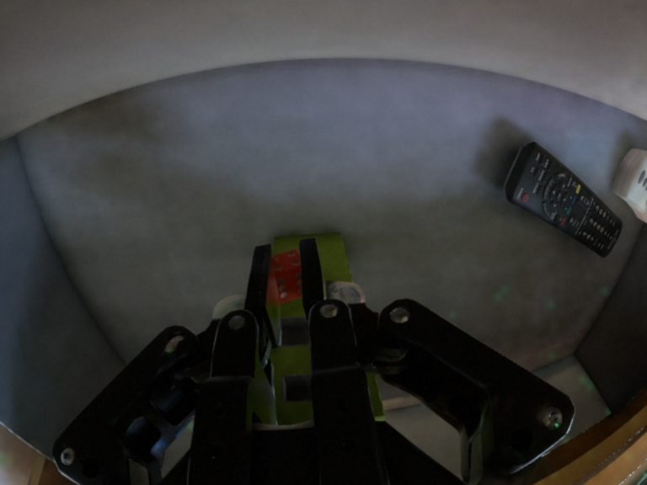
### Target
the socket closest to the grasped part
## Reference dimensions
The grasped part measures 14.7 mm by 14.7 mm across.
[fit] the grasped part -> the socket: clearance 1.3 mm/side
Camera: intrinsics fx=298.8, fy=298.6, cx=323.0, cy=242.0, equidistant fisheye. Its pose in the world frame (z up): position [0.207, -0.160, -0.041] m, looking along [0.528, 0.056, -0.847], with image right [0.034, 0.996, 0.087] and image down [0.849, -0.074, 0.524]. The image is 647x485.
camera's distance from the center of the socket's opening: 14.6 cm
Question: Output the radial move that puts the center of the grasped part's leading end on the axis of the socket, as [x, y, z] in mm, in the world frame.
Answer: [0.0, 0.4, -0.3]
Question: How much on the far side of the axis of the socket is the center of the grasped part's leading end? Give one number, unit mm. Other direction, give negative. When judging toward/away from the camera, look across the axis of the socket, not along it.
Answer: 0
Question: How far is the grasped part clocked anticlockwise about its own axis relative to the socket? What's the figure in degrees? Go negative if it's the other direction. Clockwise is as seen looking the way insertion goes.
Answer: 16
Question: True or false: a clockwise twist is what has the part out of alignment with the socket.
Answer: False
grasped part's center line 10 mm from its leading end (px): (286, 270)
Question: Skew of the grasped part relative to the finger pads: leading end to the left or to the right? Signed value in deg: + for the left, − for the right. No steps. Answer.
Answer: 0
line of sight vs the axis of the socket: 42 degrees
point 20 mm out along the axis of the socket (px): (292, 300)
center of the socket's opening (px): (296, 330)
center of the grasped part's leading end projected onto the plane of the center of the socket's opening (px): (295, 331)
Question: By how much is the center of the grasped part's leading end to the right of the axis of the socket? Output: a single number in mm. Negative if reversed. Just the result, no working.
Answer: 0
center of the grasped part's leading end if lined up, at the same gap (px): (290, 289)
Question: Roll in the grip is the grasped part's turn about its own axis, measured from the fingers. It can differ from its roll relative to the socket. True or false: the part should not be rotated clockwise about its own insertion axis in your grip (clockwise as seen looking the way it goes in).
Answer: False
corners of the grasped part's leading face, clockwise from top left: (270, 284), (301, 275), (311, 294), (277, 305)
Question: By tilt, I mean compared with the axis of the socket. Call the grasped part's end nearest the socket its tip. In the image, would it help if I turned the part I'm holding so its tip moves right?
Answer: No
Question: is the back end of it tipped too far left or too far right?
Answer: left
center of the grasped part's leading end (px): (290, 289)
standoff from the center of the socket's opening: 27 mm
